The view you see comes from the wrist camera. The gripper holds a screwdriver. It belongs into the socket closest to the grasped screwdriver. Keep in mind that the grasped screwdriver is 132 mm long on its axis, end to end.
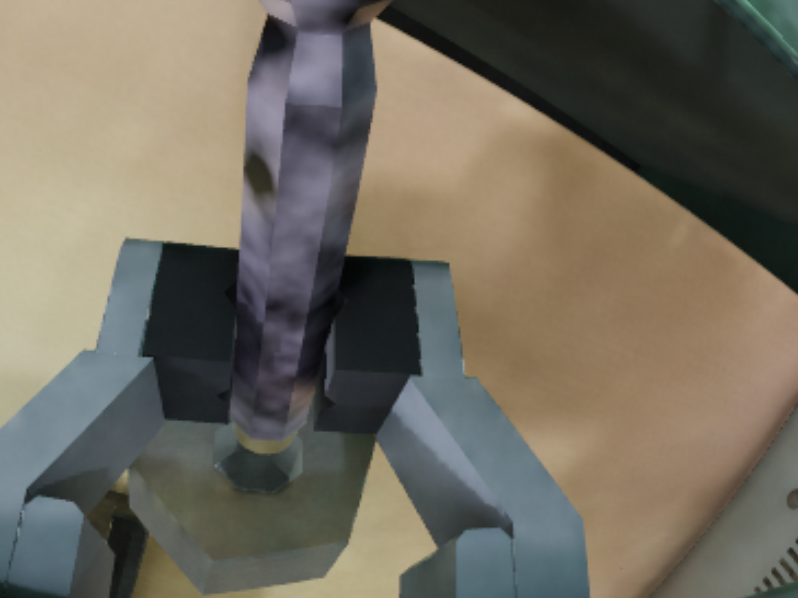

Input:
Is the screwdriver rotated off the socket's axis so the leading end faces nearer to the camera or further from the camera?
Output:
Further

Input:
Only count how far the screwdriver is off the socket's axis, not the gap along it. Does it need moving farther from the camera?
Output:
Yes.

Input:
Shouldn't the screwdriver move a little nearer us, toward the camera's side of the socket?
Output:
No

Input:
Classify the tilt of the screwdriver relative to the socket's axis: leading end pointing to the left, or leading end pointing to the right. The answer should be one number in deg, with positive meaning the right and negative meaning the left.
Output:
3

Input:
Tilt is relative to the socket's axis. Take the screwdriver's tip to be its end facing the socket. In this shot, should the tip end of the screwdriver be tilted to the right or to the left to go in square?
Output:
It should be tilted to the left.
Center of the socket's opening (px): (258,452)
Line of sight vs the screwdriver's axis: 29 degrees
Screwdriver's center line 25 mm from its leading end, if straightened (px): (293,323)
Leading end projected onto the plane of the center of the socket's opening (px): (257,455)
